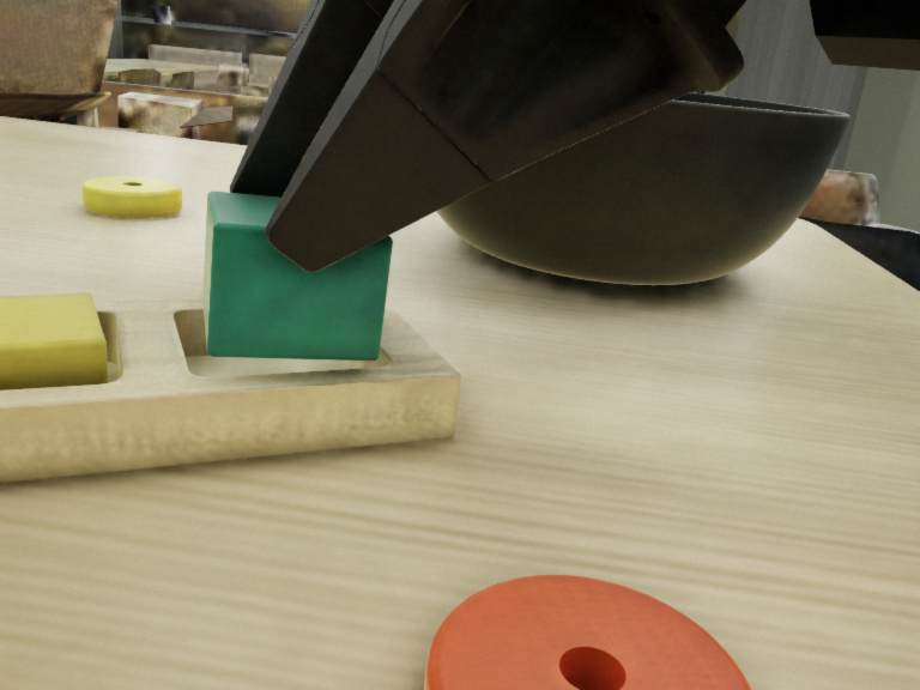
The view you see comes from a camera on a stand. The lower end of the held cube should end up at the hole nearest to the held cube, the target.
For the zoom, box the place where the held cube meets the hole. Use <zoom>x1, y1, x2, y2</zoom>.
<zoom>0, 100, 450, 550</zoom>
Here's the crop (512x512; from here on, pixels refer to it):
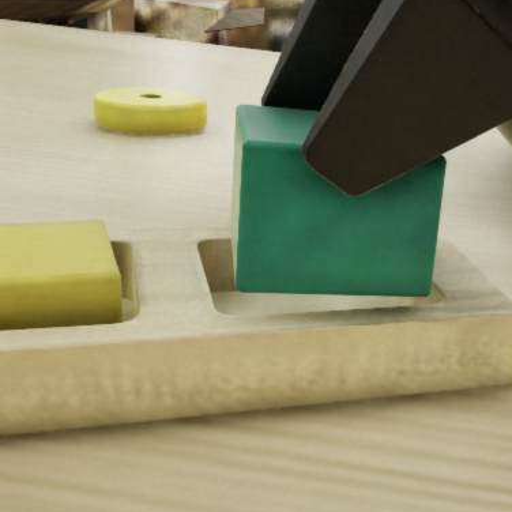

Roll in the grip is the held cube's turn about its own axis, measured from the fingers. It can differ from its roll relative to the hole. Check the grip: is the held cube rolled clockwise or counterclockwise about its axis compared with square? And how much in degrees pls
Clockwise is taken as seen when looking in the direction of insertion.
clockwise, 6°

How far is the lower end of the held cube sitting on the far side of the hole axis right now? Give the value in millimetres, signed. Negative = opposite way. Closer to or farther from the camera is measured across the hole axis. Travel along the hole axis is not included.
-5.0

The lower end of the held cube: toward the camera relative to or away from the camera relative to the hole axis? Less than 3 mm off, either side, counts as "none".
toward

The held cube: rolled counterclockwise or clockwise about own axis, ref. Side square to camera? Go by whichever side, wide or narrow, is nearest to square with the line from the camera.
counterclockwise

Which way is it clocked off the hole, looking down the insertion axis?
Clockwise

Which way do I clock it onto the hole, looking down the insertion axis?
Counterclockwise

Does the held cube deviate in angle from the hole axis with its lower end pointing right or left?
left

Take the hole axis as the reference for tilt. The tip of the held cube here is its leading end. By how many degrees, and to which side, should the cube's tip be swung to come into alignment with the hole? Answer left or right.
3 degrees, right
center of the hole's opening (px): [315, 268]
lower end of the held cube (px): [325, 263]
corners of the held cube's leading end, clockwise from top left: [229, 231], [395, 239], [431, 299], [235, 294]
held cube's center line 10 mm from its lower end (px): [329, 210]
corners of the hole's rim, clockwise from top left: [194, 238], [390, 233], [450, 302], [216, 317]
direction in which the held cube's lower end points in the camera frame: [-0.14, 0.94, 0.31]
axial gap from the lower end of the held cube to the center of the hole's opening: 2.9 mm
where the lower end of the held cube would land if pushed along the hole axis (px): [324, 278]
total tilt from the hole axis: 3°
